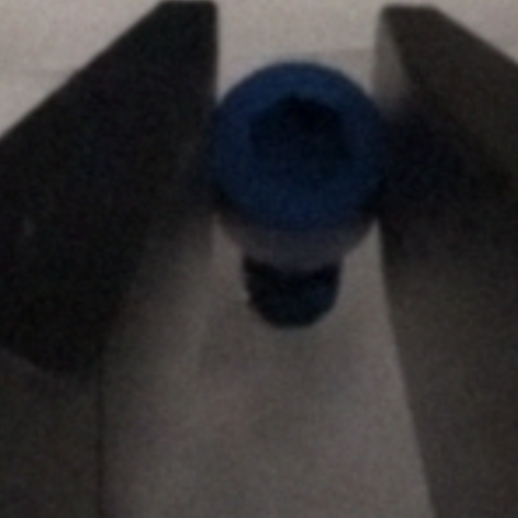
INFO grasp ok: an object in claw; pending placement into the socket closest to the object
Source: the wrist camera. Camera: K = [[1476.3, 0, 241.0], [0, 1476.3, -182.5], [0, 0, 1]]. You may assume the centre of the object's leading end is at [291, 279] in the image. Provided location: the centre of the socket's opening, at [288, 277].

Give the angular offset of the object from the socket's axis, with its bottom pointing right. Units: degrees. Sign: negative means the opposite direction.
0
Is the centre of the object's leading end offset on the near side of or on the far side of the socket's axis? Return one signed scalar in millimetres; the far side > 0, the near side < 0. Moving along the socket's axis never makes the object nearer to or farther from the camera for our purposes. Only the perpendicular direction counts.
-2.7
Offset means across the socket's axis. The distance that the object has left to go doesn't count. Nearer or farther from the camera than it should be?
nearer
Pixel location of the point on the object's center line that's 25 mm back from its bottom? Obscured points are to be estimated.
[297, 160]
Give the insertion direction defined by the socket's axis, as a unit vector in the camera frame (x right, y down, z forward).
[0.01, 0.58, 0.82]
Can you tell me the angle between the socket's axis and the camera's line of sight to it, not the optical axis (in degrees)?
18 degrees
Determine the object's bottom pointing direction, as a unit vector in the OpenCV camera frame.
[0.01, 0.59, 0.81]
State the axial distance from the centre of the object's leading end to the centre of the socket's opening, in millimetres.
8.2 mm
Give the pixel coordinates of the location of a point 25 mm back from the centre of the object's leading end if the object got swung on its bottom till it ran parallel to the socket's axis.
[297, 165]
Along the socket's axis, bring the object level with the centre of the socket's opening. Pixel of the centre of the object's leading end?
[290, 308]
